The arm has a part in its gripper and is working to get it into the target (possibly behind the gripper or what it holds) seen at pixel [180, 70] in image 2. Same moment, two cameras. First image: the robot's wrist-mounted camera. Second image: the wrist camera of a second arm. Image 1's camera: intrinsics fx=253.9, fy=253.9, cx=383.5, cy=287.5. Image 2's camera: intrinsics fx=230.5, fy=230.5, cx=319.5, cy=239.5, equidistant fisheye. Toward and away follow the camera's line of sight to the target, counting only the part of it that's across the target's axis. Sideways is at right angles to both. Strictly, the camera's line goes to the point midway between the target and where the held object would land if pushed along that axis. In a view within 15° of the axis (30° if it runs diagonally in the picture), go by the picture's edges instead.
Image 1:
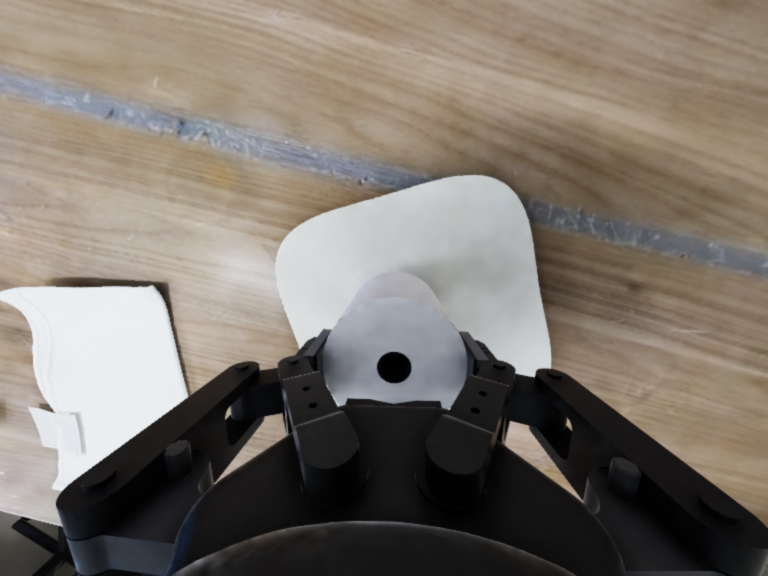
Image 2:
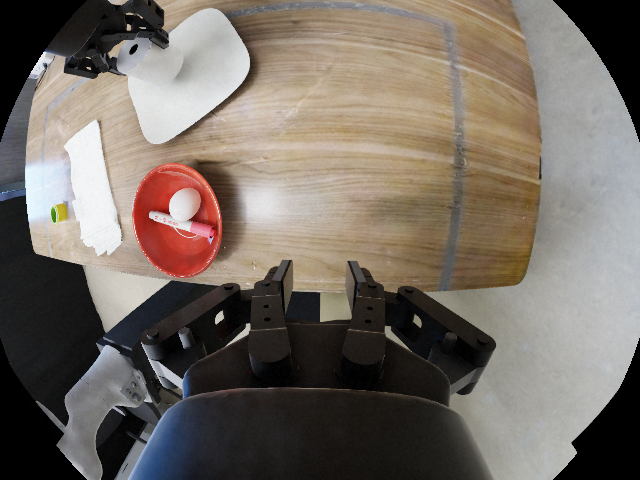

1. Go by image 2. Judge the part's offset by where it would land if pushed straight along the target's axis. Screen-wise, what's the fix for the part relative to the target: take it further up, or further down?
Take it further up on the screen.
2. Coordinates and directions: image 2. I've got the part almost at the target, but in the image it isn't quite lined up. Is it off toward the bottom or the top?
bottom
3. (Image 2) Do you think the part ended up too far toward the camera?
No
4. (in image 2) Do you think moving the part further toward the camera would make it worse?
No
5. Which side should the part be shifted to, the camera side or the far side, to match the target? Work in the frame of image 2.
The camera side, 18 mm.
